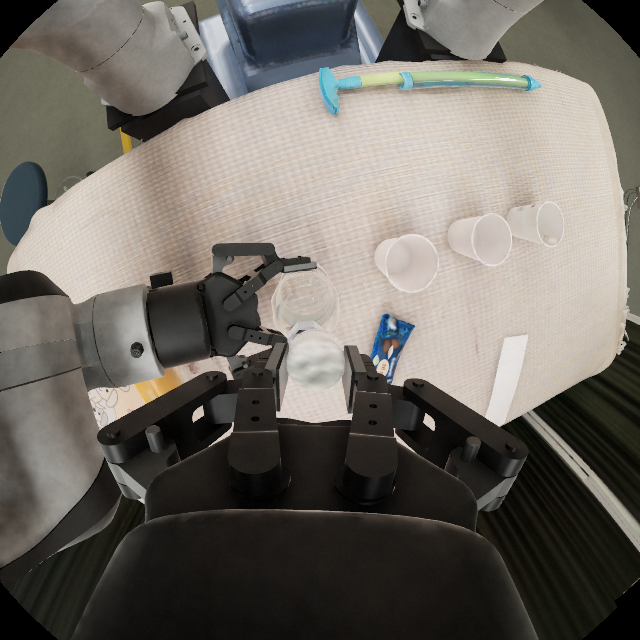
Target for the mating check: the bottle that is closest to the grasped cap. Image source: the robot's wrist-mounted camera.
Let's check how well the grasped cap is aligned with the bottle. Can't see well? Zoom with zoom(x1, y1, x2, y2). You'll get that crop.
zoom(270, 290, 370, 390)
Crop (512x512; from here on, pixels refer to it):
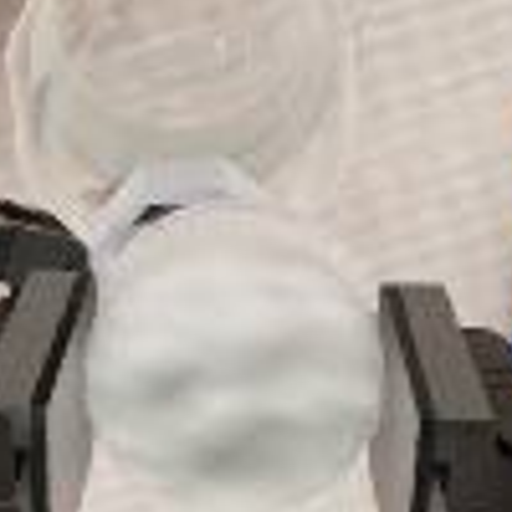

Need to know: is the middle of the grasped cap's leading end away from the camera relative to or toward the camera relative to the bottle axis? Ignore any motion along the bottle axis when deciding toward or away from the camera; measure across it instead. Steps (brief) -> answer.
Leading end at (235, 329), bottle at (190, 283)
Gap along the axis ≈ 16.8 mm
Pushed straight on, it lands at (230, 272)
Its miss has a component of 7.8 px toward the camera
Scale that way ≈ 7.43 px/mm
Offset = 7.8 / 7.43 = 1.0 mm
Answer: Toward

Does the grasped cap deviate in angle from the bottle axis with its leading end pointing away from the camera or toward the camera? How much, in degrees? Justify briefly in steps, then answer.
If it were straight, the grasped cap would be seen about 25° from end-on
It's seen about 23° from end-on
Its tail end leans 25 - 23 = 2° toward the camera, so its leading end points away from the camera
Answer: Away, 2 deg

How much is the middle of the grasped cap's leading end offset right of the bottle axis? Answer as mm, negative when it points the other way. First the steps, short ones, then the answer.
Leading end at (235, 329), bottle at (190, 283)
Gap along the axis ≈ 16.8 mm
Pushed straight on, it lands at (230, 272)
Its miss has a component of 40.2 px right
Scale that way ≈ 8.06 px/mm
Offset = 40.2 / 8.06 = 5.0 mm
Answer: +5.0

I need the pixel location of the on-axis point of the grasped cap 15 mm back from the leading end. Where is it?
(233, 384)

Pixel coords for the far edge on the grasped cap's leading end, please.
(243, 451)

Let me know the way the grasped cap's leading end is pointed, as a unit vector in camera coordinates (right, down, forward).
[0.00, -0.27, 0.96]

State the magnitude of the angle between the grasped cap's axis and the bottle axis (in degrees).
4 deg
